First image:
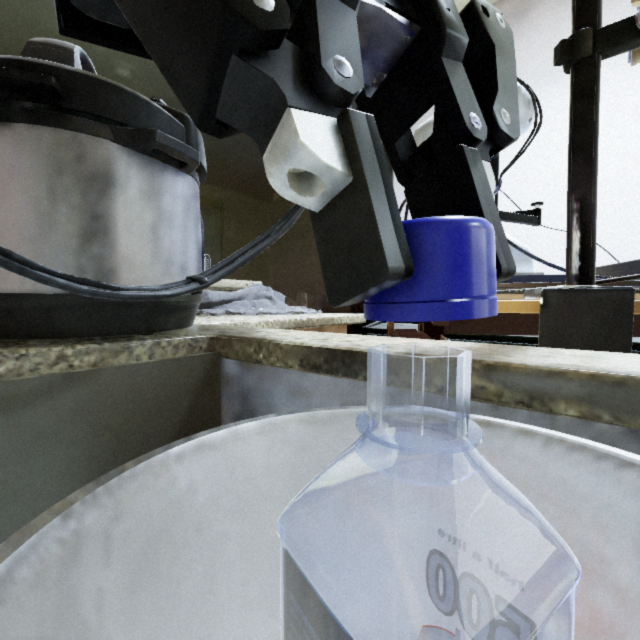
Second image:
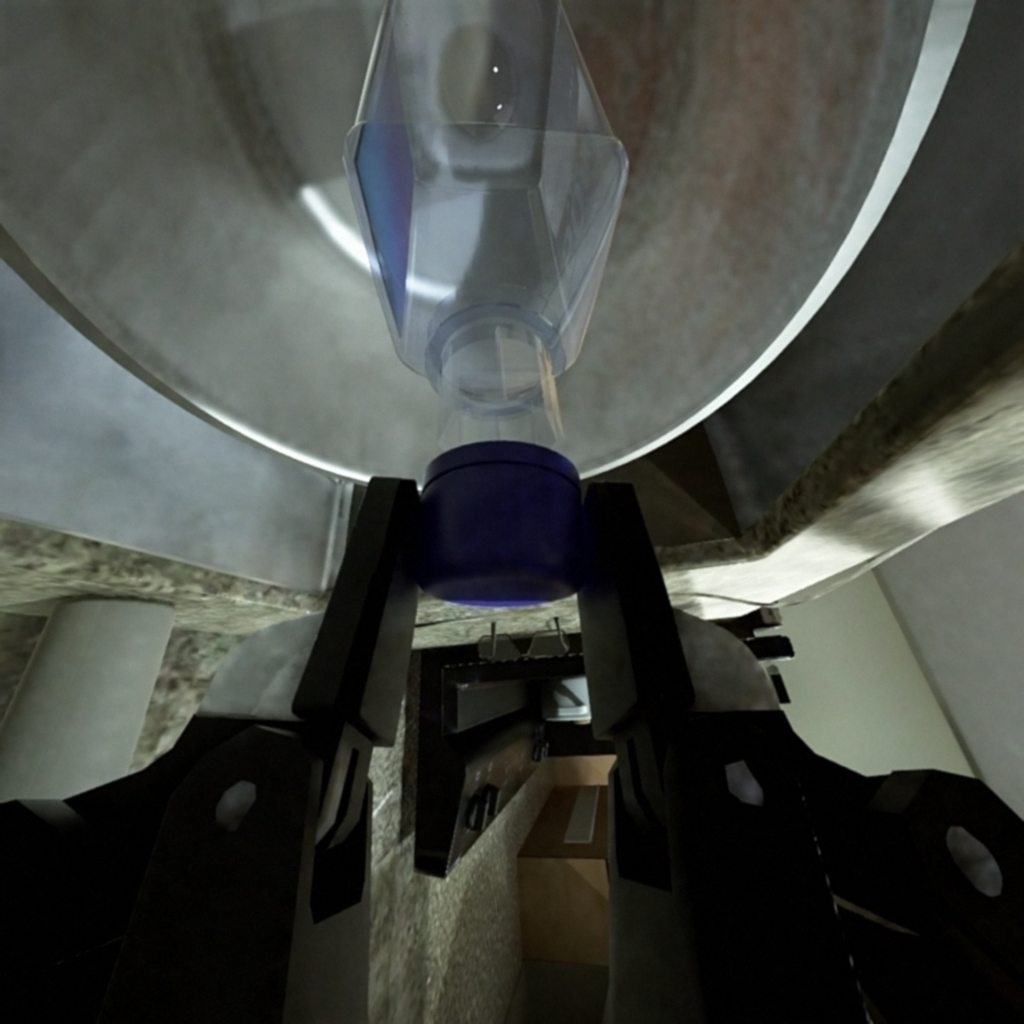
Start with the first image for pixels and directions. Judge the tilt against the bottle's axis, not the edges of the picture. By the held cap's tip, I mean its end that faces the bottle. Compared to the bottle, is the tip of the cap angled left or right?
Right.
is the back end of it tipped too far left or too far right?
left
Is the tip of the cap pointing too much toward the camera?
No
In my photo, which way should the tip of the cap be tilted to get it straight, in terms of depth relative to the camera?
Toward the camera
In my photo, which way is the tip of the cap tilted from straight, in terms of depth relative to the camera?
Away from the camera
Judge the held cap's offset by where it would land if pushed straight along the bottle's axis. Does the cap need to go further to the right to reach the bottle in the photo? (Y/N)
N
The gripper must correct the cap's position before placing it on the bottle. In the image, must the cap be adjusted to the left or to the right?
To the left
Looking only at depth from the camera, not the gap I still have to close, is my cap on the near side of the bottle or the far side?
It's on the near side.
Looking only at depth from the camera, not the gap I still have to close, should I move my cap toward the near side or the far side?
Toward the far side.
